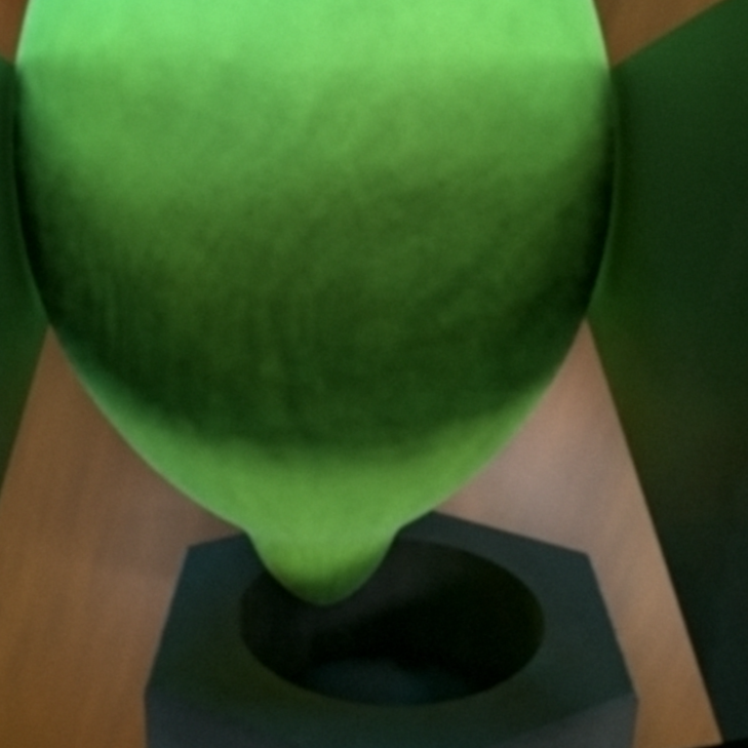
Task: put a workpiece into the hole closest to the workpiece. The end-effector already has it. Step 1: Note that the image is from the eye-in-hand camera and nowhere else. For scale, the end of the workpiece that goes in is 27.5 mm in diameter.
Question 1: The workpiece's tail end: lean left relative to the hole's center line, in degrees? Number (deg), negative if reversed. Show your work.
Leading end at x=323, y=600
50 mm back along its center line: x=315, y=29
If it were straight, that would be at x=331, y=32
The difference has a component of 17.4 px left
At about 13.01 px/mm, that's 17.4 / 13.01 = 1.3 mm
Its tail end leans asin(1.3 / 50) = 1° that way, so its leading end points right
=> +1
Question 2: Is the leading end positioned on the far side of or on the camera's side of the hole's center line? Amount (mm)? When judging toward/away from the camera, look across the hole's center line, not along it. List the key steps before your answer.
Leading end at x=323, y=600, hole at x=391, y=611
Gap along the axis ≈ 1.5 mm
Pushed straight in, it lands at x=323, y=614
Its miss has a component of 3.8 px towards the camera
Scale that way ≈ 5.89 px/mm
Offset = 3.8 / 5.89 = 0.6 mm
=> camera's side, 0.6 mm
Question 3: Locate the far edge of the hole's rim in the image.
x=389, y=537
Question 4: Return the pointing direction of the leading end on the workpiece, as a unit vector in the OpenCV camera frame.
[-0.01, 0.95, 0.32]
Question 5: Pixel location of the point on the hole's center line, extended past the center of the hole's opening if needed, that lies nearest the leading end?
x=392, y=598
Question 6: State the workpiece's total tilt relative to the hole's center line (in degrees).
3 degrees
